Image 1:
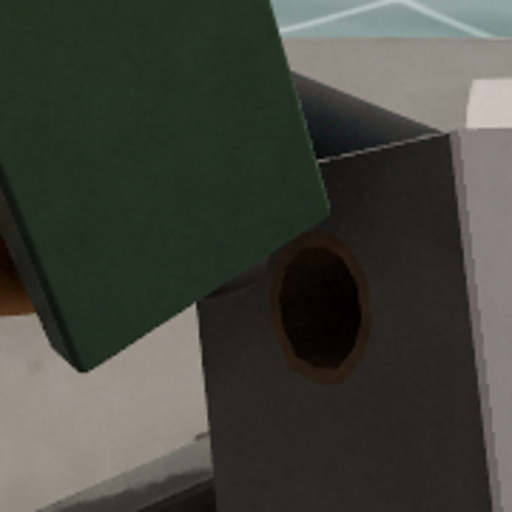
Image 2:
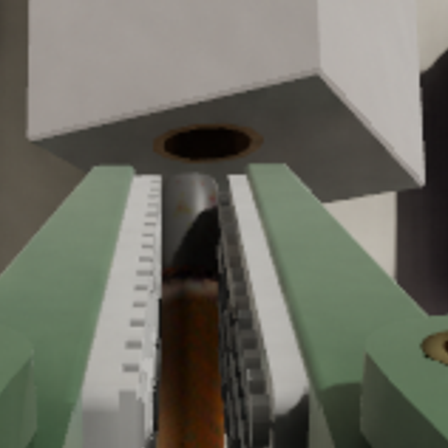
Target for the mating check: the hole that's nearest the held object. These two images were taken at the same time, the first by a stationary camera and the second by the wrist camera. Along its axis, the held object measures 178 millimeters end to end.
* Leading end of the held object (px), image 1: (247, 253)
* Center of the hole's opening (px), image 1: (319, 308)
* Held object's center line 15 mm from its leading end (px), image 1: (88, 263)
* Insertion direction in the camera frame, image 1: [0.84, -0.03, 0.55]
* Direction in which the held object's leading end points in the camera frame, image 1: [0.84, -0.02, 0.54]
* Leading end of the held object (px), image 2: (188, 181)
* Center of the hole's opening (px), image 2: (207, 144)
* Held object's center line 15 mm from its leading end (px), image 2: (189, 301)
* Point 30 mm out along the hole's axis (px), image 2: (211, 377)
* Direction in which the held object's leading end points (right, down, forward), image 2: [0.01, -0.98, 0.18]
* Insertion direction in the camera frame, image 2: [0.00, -0.98, 0.18]
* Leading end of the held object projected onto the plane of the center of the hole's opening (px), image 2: (188, 131)
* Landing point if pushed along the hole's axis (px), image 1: (311, 248)

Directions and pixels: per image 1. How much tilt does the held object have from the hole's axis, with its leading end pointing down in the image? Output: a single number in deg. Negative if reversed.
0

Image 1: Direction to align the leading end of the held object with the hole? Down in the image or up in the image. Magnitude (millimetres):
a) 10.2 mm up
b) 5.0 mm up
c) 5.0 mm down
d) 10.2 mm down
c

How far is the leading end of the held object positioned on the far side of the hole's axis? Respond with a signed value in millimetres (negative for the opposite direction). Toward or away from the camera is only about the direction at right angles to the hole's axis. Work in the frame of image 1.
0.3

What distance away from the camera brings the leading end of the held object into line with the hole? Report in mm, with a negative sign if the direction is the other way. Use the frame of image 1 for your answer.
-0.3

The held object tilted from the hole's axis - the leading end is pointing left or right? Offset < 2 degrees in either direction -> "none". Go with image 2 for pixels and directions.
none

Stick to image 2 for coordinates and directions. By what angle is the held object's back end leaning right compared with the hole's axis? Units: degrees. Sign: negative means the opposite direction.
-1
